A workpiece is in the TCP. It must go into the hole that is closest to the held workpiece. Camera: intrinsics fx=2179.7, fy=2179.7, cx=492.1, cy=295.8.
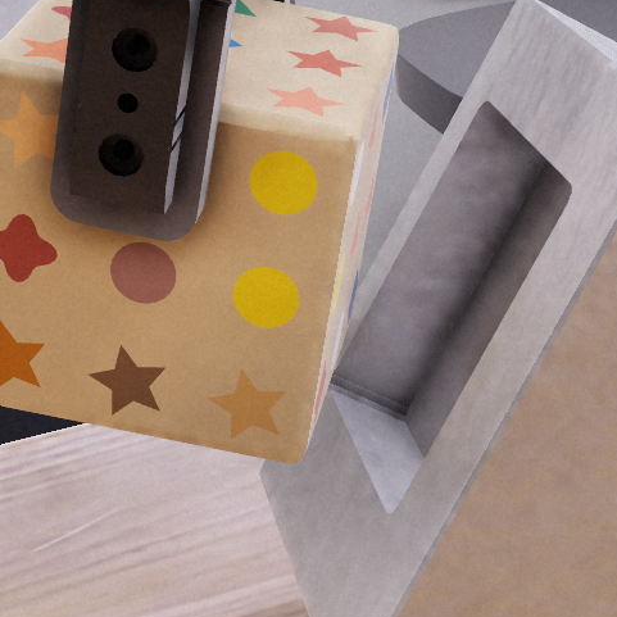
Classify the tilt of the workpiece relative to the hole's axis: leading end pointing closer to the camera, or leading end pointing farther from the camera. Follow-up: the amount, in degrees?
21 deg closer
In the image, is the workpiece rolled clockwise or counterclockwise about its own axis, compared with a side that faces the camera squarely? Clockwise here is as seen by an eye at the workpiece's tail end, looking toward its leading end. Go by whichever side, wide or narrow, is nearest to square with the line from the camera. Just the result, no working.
clockwise
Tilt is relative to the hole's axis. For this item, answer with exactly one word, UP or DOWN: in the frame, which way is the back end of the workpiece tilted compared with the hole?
DOWN
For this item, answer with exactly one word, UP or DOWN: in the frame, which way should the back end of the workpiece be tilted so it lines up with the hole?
UP
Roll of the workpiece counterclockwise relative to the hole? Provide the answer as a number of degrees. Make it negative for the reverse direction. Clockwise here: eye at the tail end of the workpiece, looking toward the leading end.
-11
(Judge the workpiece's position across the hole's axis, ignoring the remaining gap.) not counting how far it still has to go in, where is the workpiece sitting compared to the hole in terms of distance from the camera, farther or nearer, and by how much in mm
farther, 4 mm
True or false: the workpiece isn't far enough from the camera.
False
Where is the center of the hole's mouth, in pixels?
(440, 295)
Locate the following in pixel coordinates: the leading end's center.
(355, 238)
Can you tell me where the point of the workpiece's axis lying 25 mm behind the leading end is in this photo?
(205, 208)
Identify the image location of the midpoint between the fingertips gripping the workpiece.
(172, 133)
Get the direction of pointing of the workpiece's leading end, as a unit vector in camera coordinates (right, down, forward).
[0.98, 0.20, 0.00]
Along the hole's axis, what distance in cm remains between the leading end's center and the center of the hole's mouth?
1.6 cm
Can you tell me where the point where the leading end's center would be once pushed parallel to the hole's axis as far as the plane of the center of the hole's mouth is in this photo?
(438, 278)
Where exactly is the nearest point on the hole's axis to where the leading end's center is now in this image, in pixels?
(355, 255)
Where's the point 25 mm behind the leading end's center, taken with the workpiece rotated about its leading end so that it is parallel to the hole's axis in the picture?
(219, 174)
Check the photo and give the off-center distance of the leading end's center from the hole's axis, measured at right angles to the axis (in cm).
0.5
